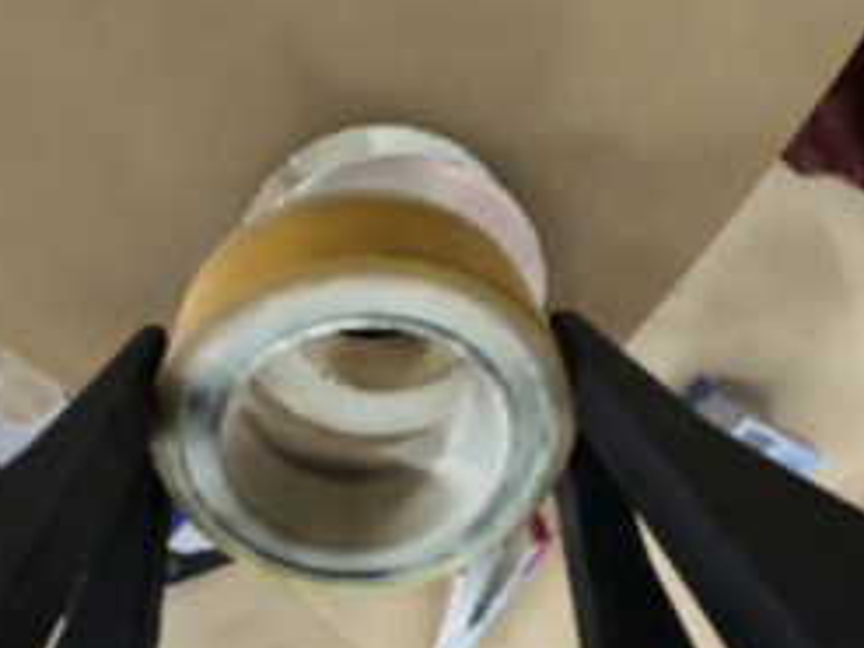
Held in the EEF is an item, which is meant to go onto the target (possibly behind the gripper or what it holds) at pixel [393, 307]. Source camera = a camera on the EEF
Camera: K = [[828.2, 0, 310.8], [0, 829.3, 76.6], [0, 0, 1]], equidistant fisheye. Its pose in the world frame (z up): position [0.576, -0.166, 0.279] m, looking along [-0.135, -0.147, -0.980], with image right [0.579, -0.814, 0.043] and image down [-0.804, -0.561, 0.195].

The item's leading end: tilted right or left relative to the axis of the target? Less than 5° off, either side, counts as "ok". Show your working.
Leading end at (358, 356)
20 mm back along its center line: (363, 438)
If it were straight, that would be at (373, 437)
The difference has a component of 9.7 px left
At about 8.26 px/mm, that's 9.7 / 8.26 = 1.2 mm
Its rear end leans asin(1.2 / 20) = 3° that way, so its leading end points right
=> ok
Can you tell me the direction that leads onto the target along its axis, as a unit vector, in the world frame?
[0.00, 0.00, -1.00]
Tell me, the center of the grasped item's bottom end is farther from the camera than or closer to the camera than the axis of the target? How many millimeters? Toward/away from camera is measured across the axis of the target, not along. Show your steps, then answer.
Leading end at (358, 356), target at (393, 307)
Gap along the axis ≈ 20.9 mm
Pushed straight on, it lands at (346, 292)
Its miss has a component of 24.8 px closer to the camera
Scale that way ≈ 5.27 px/mm
Offset = 24.8 / 5.27 = 4.7 mm
=> 4.7 mm closer
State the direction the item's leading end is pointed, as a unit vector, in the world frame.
[0.04, -0.05, -1.00]
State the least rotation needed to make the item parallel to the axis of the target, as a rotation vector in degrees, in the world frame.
[3, 2, 0]
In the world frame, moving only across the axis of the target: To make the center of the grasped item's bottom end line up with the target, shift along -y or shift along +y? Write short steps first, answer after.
Move right ≈ 7.0 mm, along [0.75, -0.66, 0.00]
Move farther from the camera ≈ 4.7 mm, along [-0.66, -0.75, 0.00]
y: 7.0 × -0.66 + 4.7 × -0.75 = -8.1 mm
=> -y
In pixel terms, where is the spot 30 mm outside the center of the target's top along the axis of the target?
(422, 405)
